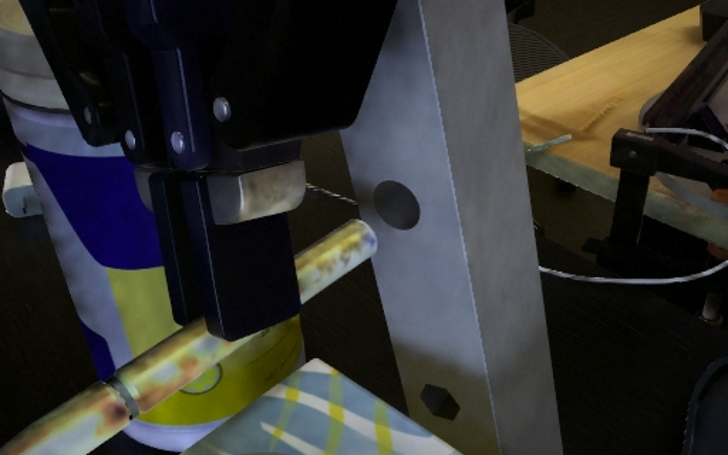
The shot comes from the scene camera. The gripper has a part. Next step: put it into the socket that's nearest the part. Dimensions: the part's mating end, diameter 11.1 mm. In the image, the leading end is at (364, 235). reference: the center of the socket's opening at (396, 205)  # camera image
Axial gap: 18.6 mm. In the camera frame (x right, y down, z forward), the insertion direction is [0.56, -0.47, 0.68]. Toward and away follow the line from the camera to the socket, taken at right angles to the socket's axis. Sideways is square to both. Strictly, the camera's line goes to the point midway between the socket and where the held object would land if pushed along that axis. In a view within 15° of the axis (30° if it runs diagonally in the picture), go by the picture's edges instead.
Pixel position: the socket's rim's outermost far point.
(381, 218)
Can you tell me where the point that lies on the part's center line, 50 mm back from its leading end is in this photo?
(214, 335)
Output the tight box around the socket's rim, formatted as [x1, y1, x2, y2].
[373, 180, 420, 230]
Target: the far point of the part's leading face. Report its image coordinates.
(355, 243)
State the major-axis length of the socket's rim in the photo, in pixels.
56 px
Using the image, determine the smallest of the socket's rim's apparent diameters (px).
40 px
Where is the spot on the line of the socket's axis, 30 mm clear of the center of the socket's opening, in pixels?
(335, 257)
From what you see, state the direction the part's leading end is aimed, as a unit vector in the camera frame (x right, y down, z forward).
[0.69, -0.45, 0.57]
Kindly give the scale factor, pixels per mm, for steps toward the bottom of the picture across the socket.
3.5
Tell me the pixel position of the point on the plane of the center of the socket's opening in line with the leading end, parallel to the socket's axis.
(400, 204)
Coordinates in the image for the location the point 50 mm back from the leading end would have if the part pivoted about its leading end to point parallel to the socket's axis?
(238, 343)
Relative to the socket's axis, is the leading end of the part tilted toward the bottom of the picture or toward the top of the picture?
down
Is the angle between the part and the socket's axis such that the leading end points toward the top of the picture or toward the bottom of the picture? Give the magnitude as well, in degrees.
down, 6 deg
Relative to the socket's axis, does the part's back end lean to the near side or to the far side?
far side
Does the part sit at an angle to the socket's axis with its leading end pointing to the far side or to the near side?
near side
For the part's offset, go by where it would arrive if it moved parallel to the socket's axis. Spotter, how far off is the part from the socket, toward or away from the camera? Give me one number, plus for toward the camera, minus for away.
+1.6 mm
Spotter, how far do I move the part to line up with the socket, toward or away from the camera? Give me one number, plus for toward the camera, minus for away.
-1.6 mm
